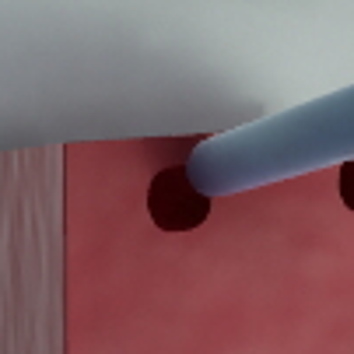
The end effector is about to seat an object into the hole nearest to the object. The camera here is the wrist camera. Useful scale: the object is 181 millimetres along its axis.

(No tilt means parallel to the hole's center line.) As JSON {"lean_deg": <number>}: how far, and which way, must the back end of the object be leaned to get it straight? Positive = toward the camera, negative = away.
{"lean_deg": -4}
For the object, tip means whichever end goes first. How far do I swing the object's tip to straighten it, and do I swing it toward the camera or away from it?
4°, toward the camera
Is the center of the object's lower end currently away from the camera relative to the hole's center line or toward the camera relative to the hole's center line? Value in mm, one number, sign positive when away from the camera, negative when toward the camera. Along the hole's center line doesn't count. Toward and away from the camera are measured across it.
3.4
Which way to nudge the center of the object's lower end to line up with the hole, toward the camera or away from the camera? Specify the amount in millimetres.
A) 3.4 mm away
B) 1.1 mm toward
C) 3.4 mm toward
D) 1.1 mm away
C
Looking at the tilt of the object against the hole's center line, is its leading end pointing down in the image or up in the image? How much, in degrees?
down, 3°
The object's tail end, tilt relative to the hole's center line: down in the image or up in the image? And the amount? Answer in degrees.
up, 3°
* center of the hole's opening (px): (179, 198)
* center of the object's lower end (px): (215, 167)
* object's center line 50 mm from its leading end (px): (332, 128)
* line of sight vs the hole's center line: 17°
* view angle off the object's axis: 15°
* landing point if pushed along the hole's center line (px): (205, 168)
